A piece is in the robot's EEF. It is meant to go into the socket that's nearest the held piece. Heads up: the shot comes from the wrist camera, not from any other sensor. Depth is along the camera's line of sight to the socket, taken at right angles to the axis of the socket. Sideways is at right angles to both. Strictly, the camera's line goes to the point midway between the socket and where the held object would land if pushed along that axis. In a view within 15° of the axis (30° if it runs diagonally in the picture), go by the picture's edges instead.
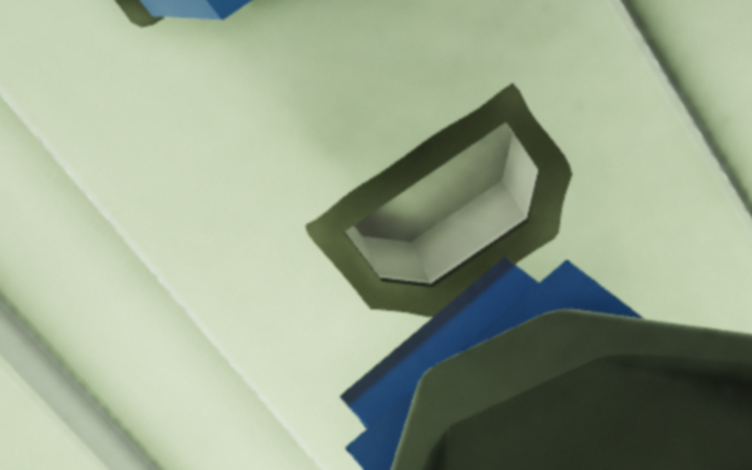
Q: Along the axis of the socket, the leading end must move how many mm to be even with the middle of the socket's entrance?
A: 31.8 mm
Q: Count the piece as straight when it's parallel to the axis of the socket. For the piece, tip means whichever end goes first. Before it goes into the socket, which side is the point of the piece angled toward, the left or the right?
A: It's angled toward the left.
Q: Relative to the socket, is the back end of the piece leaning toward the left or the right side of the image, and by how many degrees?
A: Toward the right side, 11 degrees
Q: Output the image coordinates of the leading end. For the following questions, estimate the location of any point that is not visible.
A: (451, 360)
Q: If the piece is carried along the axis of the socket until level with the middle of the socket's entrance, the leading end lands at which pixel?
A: (383, 214)
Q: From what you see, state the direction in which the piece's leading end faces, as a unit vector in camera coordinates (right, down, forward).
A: [-0.46, -0.34, 0.82]
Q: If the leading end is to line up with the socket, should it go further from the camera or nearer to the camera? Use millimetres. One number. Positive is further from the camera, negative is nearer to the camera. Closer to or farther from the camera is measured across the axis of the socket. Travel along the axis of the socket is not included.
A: +3.4
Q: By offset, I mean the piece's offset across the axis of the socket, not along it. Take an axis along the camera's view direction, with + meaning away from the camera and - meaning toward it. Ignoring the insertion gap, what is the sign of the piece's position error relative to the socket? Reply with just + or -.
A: -
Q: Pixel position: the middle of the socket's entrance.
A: (453, 216)
